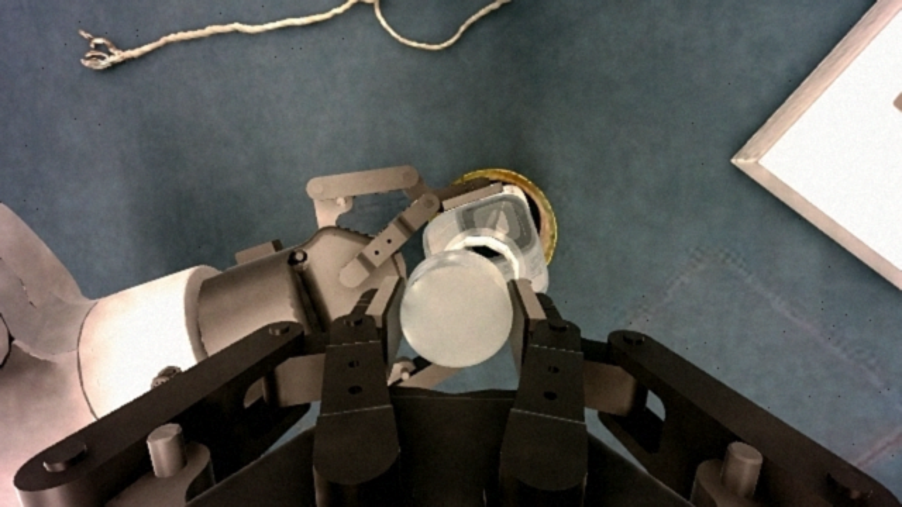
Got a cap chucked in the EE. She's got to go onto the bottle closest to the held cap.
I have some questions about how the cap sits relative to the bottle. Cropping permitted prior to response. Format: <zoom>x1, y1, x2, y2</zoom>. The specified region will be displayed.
<zoom>370, 170, 580, 380</zoom>
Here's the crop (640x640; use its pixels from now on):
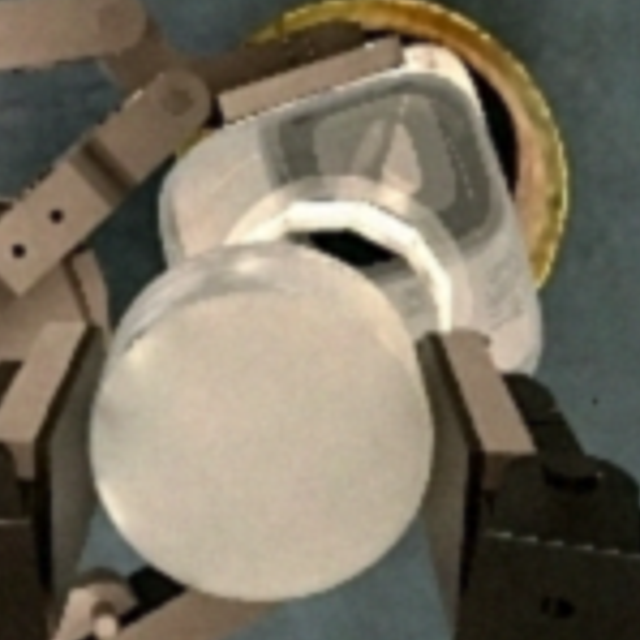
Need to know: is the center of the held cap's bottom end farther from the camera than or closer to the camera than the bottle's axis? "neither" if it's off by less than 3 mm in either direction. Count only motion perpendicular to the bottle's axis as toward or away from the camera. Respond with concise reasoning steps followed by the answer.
Leading end at (262, 392), bottle at (325, 341)
Gap along the axis ≈ 11.9 mm
Pushed straight on, it lands at (273, 365)
Its miss has a component of 41.8 px farther from the camera
Scale that way ≈ 6.97 px/mm
Offset = 41.8 / 6.97 = 6.0 mm
Final answer: farther
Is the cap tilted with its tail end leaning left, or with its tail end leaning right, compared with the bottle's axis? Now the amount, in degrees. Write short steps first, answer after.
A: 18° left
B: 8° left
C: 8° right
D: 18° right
Leading end at (262, 392)
10 mm back along its center line: (260, 424)
If it were straight, that would be at (250, 417)
The difference has a component of 11.4 px right
At about 8.26 px/mm, that's 11.4 / 8.26 = 1.4 mm
Its tail end leans asin(1.4 / 10) = 8° that way, so its leading end points left
Final answer: C
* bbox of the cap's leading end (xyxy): [105, 240, 420, 533]
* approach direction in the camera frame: [0.15, -0.20, 0.97]
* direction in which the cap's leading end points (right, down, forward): [0.03, -0.28, 0.96]
